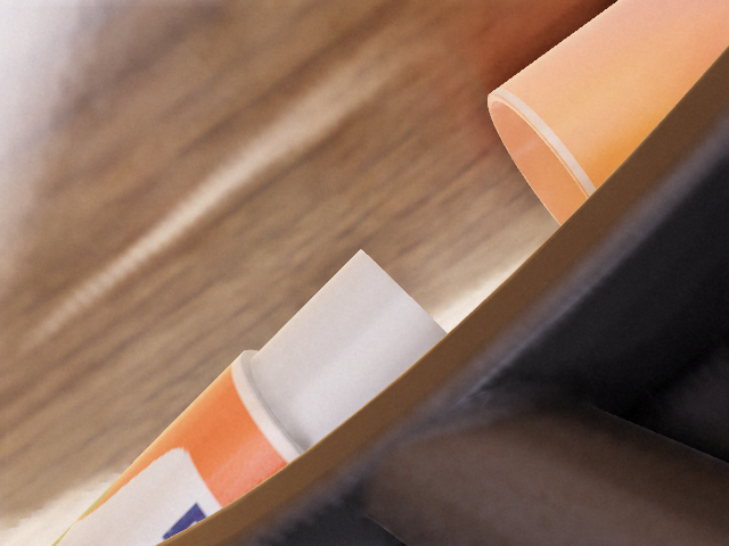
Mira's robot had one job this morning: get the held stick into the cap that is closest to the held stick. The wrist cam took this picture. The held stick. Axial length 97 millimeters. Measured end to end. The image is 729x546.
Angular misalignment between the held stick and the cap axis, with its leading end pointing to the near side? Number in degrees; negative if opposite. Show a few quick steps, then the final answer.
If it were straight, the held stick would be seen about 96° from end-on
It's seen about 90° from end-on
Its tail end leans 96 - 90 = 6° to the near side, so its leading end points to the far side
Answer: -6
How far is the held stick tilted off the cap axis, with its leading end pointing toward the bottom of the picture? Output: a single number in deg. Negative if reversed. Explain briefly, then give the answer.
Leading end at [434, 321]
20 mm back along its center line: [313, 442]
If it were straight, that would be at [298, 414]
The difference has a component of 30.7 px toward the bottom of the picture
At about 8.5 px/mm, that's 30.7 / 8.5 = 3.6 mm
Its tail end leans asin(3.6 / 20) = 10° that way, so its leading end points toward the top of the picture
Answer: -10
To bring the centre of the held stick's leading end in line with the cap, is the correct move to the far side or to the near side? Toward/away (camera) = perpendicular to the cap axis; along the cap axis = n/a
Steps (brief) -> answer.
Leading end at [434, 321], cap at [550, 185]
Gap along the axis ≈ 20.9 mm
Pushed straight in, it lands at [588, 216]
Its miss has a component of 12.3 px to the near side
Scale that way ≈ 1.64 px/mm
Offset = 12.3 / 1.64 = 7.5 mm
Answer: far side
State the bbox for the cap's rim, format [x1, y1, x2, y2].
[491, 101, 616, 268]
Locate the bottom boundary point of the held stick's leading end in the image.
[509, 396]
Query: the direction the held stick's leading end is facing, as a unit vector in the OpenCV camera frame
[0.70, -0.71, -0.02]
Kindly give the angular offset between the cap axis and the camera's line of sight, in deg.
80°
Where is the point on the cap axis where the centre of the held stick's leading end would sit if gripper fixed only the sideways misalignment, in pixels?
[413, 281]
